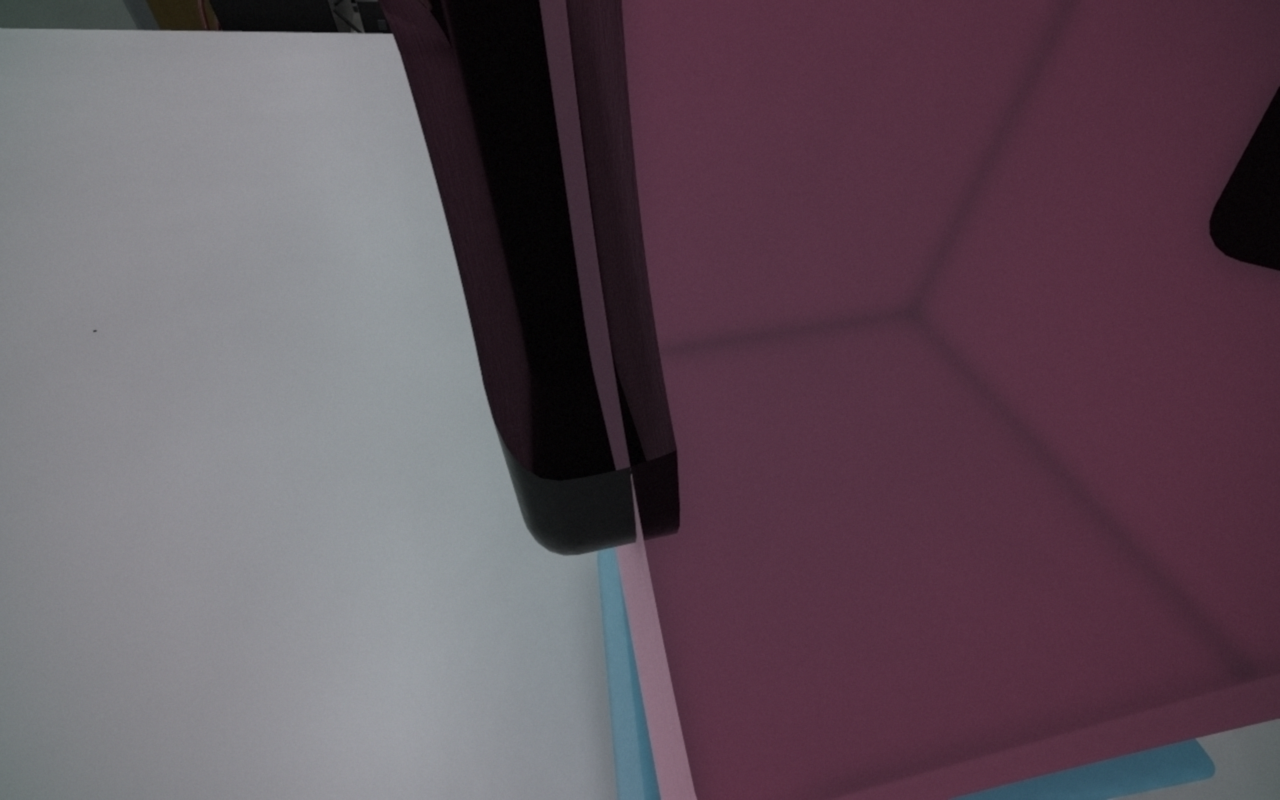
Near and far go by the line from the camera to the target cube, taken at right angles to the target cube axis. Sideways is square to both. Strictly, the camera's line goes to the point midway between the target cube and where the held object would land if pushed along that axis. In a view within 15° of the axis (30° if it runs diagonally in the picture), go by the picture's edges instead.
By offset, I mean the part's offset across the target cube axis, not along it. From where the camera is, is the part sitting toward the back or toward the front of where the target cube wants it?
back
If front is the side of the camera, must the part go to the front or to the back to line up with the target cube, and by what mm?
To the front, 2.9 mm.
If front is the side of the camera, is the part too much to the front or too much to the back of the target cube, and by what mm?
Too much to the back, 2.9 mm.
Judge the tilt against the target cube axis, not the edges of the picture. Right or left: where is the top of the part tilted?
left
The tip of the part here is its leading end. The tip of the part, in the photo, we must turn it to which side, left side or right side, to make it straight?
left
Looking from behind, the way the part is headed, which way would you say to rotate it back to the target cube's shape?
Clockwise.
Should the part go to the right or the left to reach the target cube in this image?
The right
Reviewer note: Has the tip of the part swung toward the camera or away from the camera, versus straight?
The tip has swung 5° away from the camera.
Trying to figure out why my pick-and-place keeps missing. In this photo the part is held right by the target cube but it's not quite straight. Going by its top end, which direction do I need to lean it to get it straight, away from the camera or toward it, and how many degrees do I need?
Away from the camera, 5°
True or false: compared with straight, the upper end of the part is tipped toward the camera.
True
